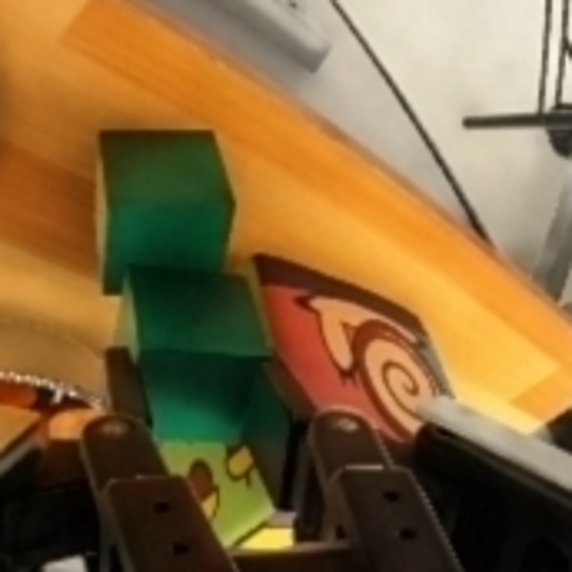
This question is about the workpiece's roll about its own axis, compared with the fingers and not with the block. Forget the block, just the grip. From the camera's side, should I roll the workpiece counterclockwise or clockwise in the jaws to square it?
counterclockwise
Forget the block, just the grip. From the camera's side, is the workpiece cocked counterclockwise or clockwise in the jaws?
clockwise
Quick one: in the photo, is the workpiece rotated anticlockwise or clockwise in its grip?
It's rotated clockwise in its grip.
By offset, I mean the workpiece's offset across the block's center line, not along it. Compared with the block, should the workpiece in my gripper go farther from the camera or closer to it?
It should go closer to the camera.
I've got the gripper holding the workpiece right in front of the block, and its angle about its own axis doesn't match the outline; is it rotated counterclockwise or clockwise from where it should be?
It's rotated 7° clockwise from where it should be.
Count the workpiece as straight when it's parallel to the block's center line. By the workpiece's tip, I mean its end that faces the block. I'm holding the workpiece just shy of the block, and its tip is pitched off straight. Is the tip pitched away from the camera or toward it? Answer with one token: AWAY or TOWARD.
AWAY
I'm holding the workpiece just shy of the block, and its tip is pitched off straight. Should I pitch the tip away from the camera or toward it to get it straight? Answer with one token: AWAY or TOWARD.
TOWARD
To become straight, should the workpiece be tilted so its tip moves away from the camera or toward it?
It should be tilted so its tip moves toward the camera.
